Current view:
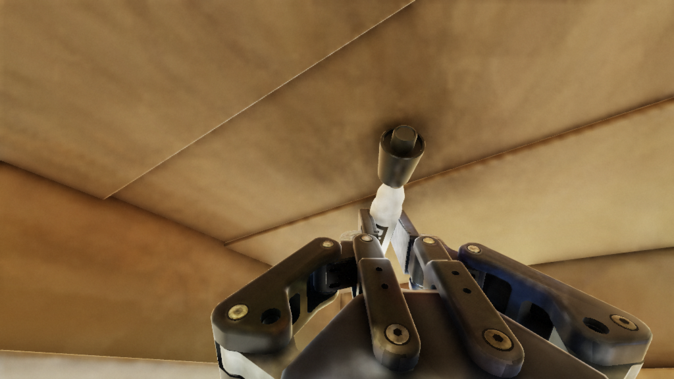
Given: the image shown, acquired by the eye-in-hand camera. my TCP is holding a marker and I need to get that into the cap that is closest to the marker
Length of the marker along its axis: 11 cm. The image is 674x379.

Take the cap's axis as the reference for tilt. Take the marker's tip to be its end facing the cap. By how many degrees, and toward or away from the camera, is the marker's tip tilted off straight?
4 degrees, away from the camera.

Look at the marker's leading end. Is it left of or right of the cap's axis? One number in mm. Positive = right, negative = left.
1.6

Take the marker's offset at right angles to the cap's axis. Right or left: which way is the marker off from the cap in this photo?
It's off to the right.
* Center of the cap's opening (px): (393, 174)
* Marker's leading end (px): (394, 182)
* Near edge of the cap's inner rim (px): (390, 186)
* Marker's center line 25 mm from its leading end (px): (385, 210)
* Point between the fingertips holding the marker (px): (380, 223)
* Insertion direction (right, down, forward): [0.00, -0.57, -0.82]
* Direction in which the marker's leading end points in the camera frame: [0.04, -0.62, -0.78]
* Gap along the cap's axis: 3.5 mm
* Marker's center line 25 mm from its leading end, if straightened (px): (386, 208)
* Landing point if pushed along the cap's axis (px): (396, 178)
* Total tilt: 4°
